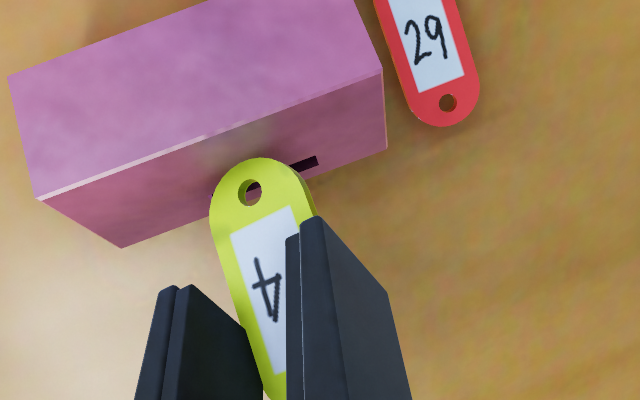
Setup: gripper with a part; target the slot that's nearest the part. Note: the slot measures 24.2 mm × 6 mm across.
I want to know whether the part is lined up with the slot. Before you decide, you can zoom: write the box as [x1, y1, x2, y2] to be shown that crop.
[110, 30, 440, 360]
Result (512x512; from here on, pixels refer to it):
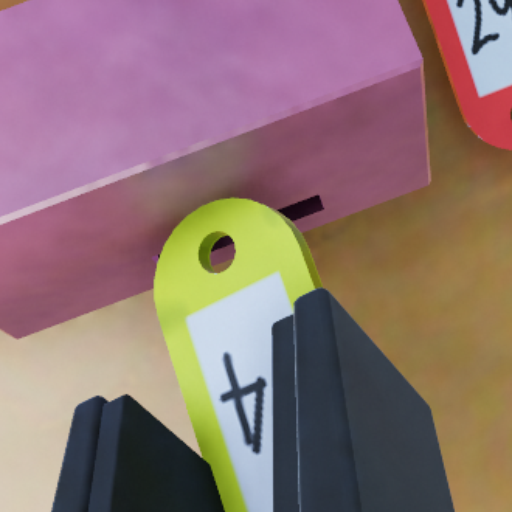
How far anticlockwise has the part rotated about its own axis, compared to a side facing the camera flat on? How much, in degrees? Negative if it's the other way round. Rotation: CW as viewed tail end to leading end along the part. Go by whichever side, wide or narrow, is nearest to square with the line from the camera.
25
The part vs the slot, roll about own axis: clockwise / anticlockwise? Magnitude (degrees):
Anticlockwise, 19 degrees
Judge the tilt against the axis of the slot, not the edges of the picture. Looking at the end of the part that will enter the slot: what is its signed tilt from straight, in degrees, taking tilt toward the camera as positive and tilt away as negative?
2°
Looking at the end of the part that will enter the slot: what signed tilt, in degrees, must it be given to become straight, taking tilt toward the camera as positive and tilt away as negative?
-2°
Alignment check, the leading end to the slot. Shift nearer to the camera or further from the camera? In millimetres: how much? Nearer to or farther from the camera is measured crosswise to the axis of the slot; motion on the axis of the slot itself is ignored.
Further, 11.8 mm
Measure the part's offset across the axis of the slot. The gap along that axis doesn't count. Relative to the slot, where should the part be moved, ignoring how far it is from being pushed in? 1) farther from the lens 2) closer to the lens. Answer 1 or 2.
1
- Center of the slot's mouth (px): [239, 233]
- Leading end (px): [207, 208]
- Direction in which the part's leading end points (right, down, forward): [-0.33, -0.90, 0.29]
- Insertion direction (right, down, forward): [-0.33, -0.89, 0.32]
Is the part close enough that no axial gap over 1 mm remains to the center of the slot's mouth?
Yes
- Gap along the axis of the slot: 0.1 mm
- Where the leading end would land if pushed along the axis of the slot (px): [206, 208]
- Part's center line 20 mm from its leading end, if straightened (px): [256, 352]
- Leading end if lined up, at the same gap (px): [239, 233]
